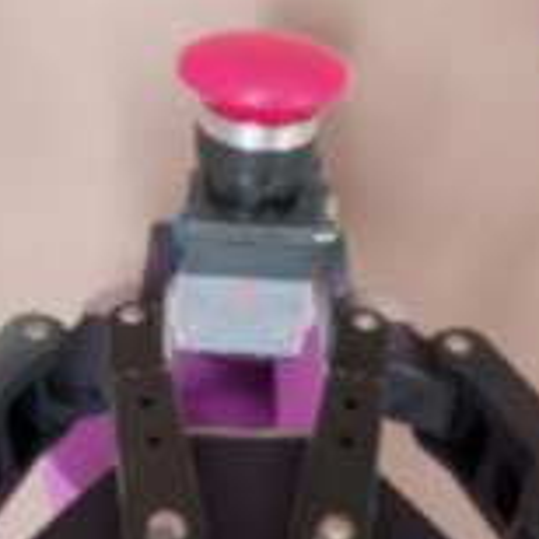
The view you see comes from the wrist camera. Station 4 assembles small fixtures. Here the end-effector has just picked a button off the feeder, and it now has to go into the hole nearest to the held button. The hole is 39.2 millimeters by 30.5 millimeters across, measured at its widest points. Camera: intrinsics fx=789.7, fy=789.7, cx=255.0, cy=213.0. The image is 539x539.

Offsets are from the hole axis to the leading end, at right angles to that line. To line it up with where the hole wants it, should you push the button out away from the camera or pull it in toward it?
Push out

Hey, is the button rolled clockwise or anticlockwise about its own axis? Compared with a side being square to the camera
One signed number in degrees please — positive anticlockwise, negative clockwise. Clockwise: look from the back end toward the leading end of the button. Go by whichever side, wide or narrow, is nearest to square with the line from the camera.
+4

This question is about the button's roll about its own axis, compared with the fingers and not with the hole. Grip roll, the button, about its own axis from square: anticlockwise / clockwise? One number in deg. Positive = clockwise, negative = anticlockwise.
-1
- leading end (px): [236, 326]
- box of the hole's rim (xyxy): [143, 353, 278, 432]
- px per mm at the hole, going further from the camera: 2.3
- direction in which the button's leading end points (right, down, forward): [-0.09, 0.86, 0.51]
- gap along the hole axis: 33.9 mm
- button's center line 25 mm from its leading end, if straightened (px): [245, 251]
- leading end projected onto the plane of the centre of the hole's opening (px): [226, 415]
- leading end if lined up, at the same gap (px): [222, 303]
